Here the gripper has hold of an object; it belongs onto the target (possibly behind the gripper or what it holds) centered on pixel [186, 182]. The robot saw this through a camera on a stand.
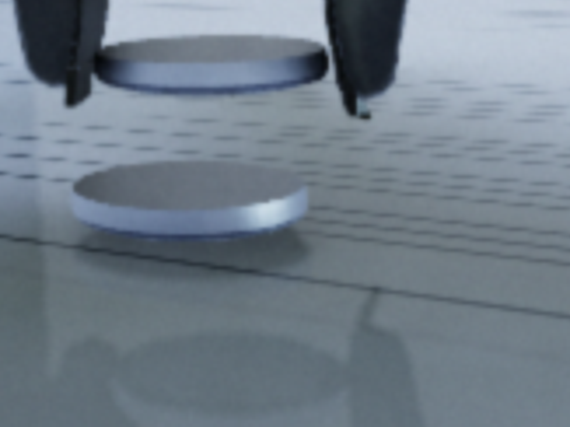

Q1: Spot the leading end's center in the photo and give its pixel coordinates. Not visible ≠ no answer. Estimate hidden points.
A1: (210,83)
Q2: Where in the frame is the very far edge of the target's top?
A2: (186,159)
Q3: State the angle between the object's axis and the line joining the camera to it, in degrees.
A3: 82
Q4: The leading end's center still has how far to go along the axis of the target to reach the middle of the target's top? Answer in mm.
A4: 8.3 mm
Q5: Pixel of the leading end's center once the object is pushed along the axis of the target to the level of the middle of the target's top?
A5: (216,177)
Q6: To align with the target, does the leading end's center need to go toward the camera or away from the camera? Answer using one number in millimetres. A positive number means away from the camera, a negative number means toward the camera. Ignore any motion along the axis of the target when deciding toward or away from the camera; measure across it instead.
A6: -1.9
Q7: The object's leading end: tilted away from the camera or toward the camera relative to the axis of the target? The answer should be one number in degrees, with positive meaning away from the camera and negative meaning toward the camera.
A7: -1
